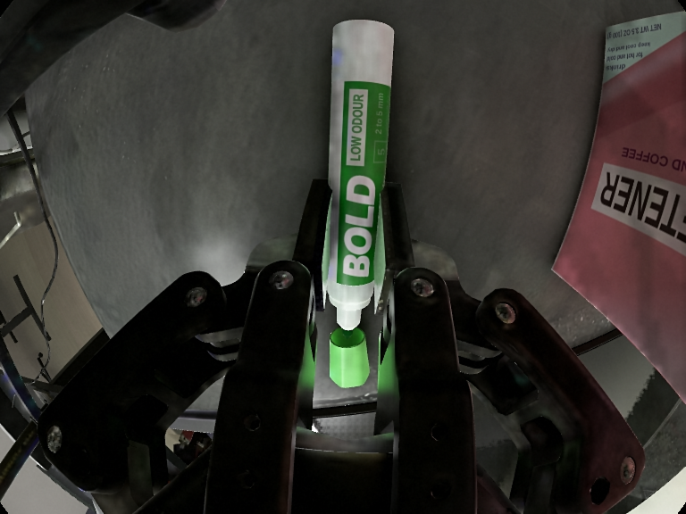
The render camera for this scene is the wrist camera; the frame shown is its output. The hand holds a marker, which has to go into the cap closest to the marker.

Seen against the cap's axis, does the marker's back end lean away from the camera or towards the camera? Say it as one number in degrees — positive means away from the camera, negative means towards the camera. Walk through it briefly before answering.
If it were straight, the marker would be seen about 51° from end-on
It's seen about 50° from end-on
Its back end leans 51 - 50 = 1° towards the camera, so its leading end points away from the camera
Answer: -1
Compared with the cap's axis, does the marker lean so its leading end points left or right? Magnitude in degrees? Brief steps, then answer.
Leading end at (347,337)
50 mm back along its center line: (354,219)
If it were straight, that would be at (339,218)
The difference has a component of 14.7 px right
At about 3.03 px/mm, that's 14.7 / 3.03 = 4.9 mm
Its back end leans asin(4.9 / 50) = 6° that way, so its leading end points left
Answer: left, 6°
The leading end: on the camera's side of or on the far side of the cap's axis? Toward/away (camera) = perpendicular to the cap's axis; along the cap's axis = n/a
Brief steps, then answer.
Leading end at (347,337), cap at (347,336)
Gap along the axis ≈ 2.1 mm
Pushed straight in, it lands at (347,341)
Its miss has a component of 5.2 px towards the camera
Scale that way ≈ 1.5 px/mm
Offset = 5.2 / 1.5 = 3.5 mm
Answer: camera's side
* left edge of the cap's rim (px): (330,337)
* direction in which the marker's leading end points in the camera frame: [-0.04, 0.91, 0.42]
